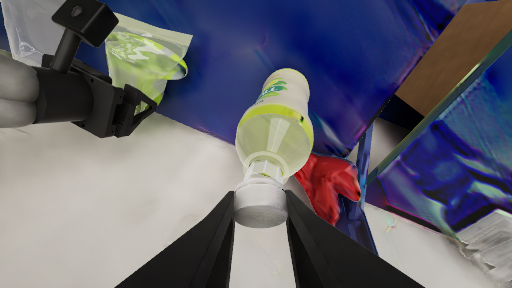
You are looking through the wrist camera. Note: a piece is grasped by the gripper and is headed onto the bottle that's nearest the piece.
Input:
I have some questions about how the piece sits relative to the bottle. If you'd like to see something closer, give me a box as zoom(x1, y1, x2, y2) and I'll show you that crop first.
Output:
zoom(220, 140, 320, 240)
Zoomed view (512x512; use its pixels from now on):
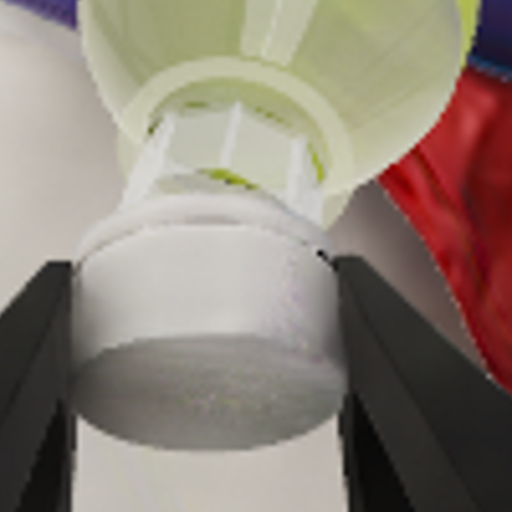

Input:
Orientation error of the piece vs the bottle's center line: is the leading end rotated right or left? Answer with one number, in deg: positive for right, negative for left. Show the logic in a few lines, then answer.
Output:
Leading end at (204, 268)
10 mm back along its center line: (205, 349)
If it were straight, that would be at (189, 335)
The difference has a component of 19.3 px right
At about 9.17 px/mm, that's 19.3 / 9.17 = 2.1 mm
Its back end leans asin(2.1 / 10) = 12° that way, so its leading end points left
So: -12

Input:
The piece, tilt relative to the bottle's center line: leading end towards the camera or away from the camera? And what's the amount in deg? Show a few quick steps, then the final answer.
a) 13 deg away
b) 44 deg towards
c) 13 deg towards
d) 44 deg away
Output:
If it were straight, the piece would be seen about 46° from end-on
It's seen about 59° from end-on
Its back end leans 59 - 46 = 13° away from the camera, so its leading end points towards the camera
So: c

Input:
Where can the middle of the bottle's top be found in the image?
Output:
(215, 237)

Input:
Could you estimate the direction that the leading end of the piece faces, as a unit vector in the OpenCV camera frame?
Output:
[0.00, -0.71, 0.70]

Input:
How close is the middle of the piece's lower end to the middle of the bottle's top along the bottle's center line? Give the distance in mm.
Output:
5.4 mm

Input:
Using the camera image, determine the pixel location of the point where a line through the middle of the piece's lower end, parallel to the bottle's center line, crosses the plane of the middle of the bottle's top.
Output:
(212, 236)
